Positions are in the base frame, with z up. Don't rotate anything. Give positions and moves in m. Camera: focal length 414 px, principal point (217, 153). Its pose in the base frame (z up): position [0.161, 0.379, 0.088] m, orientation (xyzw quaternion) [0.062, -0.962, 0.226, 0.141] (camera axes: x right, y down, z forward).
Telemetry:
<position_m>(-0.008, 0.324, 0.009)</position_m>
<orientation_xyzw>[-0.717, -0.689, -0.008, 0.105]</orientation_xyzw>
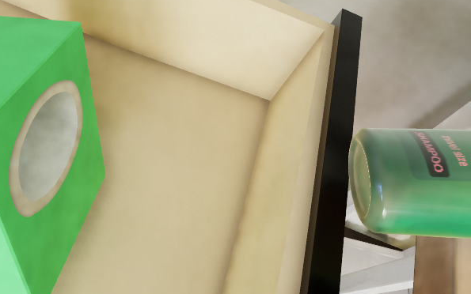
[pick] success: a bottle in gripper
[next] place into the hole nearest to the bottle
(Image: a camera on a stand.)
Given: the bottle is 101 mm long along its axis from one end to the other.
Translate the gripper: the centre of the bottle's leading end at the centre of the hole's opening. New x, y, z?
(0.090, 0.319, -0.019)
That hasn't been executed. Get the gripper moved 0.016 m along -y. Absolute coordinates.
(-0.008, 0.308, 0.009)
